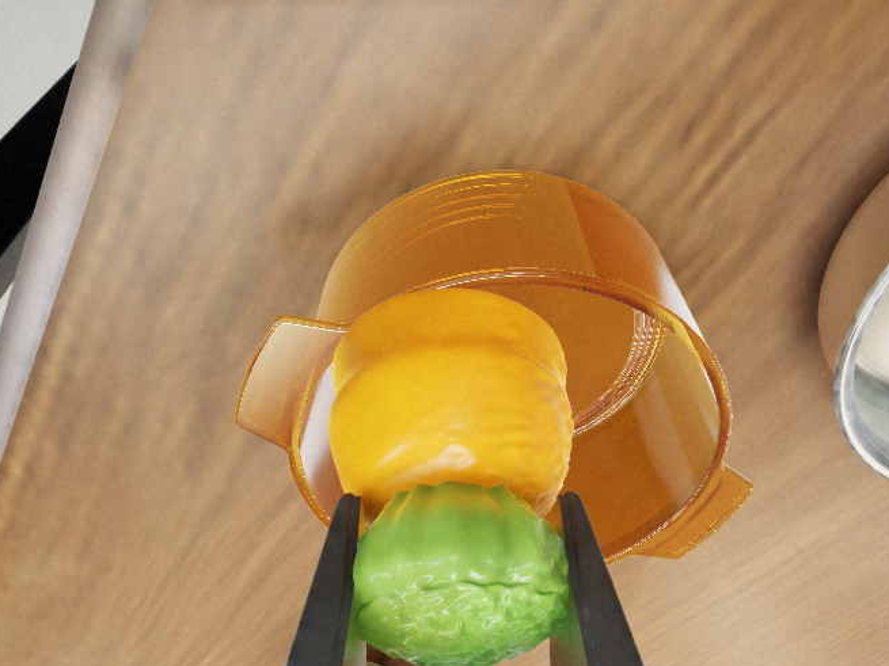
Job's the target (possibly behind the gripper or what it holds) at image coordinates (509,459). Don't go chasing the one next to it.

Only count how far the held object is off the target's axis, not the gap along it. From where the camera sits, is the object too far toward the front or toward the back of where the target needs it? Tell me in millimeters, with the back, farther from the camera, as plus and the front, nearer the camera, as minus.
-27.0 mm
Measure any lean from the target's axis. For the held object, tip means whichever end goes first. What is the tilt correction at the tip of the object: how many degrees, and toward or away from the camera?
8° away from the camera
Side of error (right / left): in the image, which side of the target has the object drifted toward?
Left
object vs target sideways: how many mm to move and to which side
9.3 mm, right
